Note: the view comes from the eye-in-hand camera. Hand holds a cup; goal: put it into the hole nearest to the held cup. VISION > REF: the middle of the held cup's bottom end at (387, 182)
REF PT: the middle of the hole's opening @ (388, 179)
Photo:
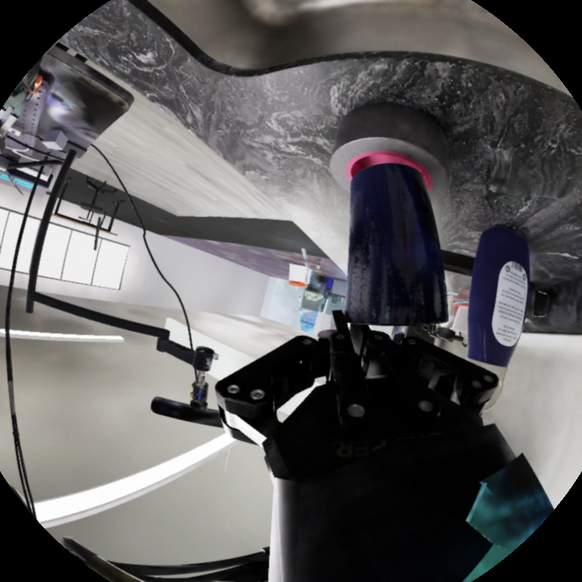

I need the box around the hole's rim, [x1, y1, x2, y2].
[350, 154, 427, 198]
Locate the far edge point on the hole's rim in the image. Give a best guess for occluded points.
(386, 197)
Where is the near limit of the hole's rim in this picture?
(391, 155)
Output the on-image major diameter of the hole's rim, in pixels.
77
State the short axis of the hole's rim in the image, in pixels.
42
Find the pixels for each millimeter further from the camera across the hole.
0.6
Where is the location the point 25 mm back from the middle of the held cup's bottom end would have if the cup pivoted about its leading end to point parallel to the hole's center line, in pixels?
(383, 209)
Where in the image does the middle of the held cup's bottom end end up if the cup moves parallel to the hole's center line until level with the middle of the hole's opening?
(388, 172)
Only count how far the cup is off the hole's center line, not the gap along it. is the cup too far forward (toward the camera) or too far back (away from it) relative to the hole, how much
too far forward, 10.4 mm
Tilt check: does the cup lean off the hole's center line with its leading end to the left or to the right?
left
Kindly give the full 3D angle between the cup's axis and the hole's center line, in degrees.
14.0
